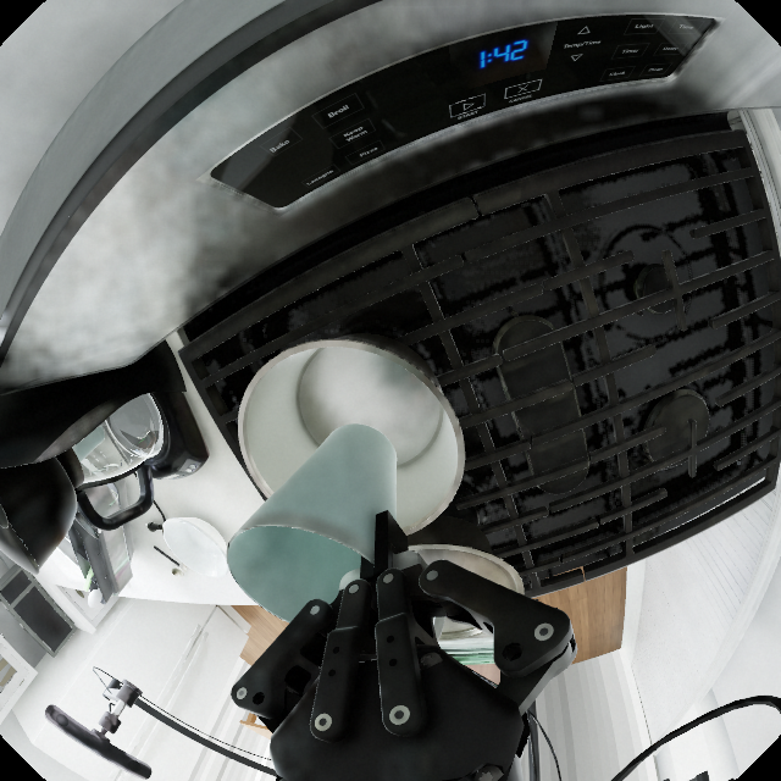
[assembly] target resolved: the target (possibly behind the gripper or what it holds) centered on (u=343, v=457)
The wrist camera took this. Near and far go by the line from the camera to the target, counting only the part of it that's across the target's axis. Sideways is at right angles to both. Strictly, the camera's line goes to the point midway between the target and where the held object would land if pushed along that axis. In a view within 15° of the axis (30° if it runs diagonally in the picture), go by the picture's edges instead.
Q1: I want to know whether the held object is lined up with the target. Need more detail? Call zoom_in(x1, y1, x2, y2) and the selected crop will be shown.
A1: zoom_in(140, 240, 560, 660)
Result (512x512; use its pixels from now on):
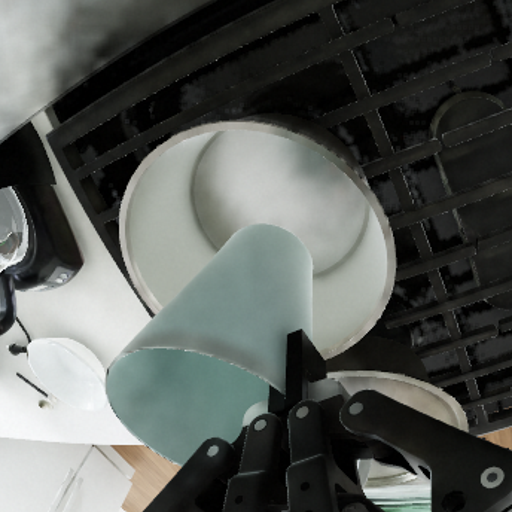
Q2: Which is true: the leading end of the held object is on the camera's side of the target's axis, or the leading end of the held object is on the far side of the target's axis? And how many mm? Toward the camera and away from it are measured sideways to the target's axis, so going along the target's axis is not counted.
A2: Camera's side, 11.4 mm
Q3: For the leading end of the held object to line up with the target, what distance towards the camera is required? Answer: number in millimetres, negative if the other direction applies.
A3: -11.4
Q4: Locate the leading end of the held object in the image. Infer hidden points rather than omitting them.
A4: (268, 261)
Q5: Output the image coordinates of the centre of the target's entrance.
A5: (247, 264)
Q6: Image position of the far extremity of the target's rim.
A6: (209, 349)
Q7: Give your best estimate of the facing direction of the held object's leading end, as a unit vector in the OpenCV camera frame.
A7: [0.14, -0.37, 0.92]
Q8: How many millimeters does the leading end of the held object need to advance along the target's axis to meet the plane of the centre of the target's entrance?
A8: 3.3 mm
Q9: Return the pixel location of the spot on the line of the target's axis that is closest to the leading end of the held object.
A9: (246, 267)
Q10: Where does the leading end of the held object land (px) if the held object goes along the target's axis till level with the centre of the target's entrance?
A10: (269, 258)
